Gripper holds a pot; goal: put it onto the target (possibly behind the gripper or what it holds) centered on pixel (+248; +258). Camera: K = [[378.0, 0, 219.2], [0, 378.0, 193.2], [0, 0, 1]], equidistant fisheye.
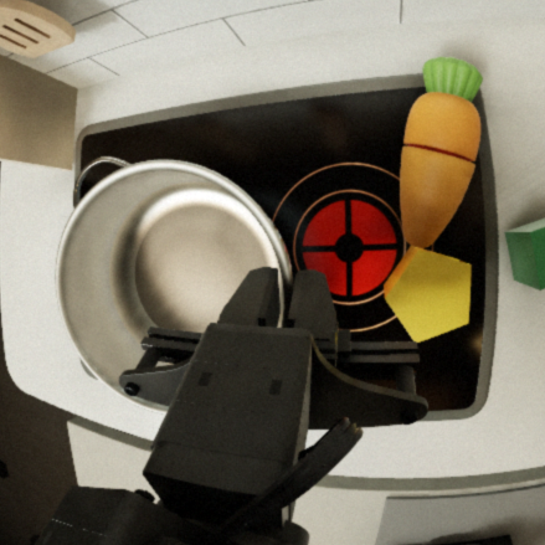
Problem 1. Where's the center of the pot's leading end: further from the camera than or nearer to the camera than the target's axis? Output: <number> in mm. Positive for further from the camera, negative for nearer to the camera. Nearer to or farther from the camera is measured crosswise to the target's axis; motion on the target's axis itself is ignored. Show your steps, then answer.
Leading end at (197, 278), target at (248, 258)
Gap along the axis ≈ 10.3 mm
Pushed straight on, it lands at (205, 276)
Its miss has a component of 46.4 px further from the camera
Scale that way ≈ 1.57 px/mm
Offset = 46.4 / 1.57 = 29.6 mm
Answer: 29.6
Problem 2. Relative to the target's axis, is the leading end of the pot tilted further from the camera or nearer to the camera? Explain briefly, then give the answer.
If it were straight, the pot would be seen about 28° from end-on
It's seen about 23° from end-on
Its back end leans 28 - 23 = 5° nearer to the camera, so its leading end points further from the camera
Answer: Further
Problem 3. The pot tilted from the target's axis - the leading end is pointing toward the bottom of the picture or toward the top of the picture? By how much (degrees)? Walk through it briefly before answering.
Leading end at (197, 278)
50 mm back along its center line: (158, 294)
If it were straight, that would be at (148, 289)
The difference has a component of 7.0 px toward the bottom of the picture
At about 2.18 px/mm, that's 7.0 / 2.18 = 3.2 mm
Its back end leans asin(3.2 / 50) = 4° that way, so its leading end points toward the top of the picture
Answer: 4° up
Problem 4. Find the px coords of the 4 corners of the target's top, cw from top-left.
(81, 135), (467, 81), (474, 408), (85, 369)
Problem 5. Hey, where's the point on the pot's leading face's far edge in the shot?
(127, 293)
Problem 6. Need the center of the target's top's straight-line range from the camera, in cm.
21.6 cm
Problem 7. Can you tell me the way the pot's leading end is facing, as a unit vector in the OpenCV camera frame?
[0.30, 0.06, 0.95]
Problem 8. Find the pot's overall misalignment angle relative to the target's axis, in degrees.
7
